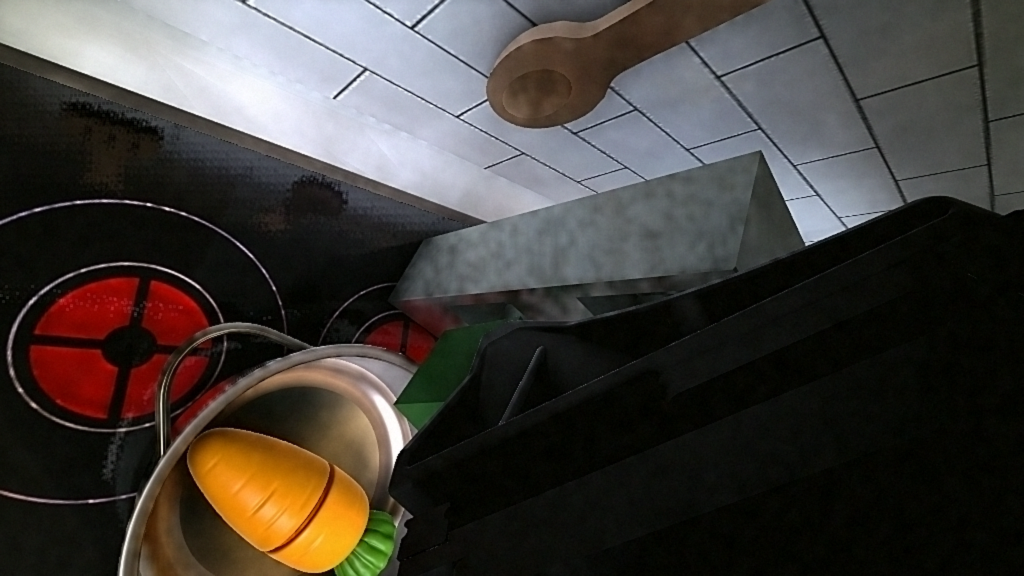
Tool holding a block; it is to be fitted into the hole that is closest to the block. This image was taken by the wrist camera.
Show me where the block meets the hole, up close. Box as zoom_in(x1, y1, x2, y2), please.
zoom_in(330, 90, 660, 420)
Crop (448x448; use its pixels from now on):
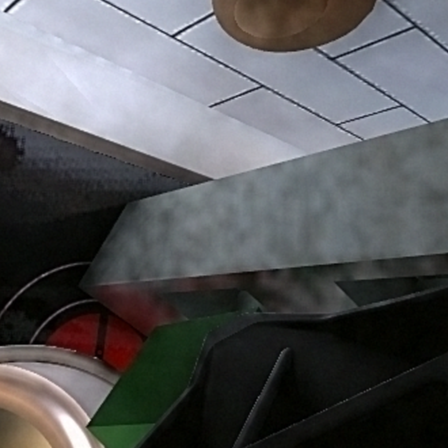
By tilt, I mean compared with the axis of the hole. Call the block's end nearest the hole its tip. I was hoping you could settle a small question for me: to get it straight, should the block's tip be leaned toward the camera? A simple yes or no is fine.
Yes
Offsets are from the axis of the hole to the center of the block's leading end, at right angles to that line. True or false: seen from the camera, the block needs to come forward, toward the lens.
False
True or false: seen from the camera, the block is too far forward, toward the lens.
True
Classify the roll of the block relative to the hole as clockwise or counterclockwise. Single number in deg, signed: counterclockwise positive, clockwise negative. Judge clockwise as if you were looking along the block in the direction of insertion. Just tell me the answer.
-2
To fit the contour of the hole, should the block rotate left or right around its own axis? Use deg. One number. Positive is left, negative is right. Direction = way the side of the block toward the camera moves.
2
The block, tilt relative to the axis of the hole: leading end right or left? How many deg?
4° right
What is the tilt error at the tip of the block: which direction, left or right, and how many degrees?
Right, 4°
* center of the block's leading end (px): [229, 351]
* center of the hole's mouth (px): [227, 317]
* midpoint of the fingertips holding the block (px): [256, 360]
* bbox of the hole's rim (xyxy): [155, 287, 305, 343]
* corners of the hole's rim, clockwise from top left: [155, 293], [242, 287], [305, 343], [216, 341]
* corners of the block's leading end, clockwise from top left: [155, 326], [258, 306], [308, 377], [204, 387]
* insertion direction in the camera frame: [0.38, -0.82, 0.43]
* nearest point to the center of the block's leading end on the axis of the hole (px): [205, 364]
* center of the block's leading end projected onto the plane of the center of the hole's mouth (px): [252, 299]
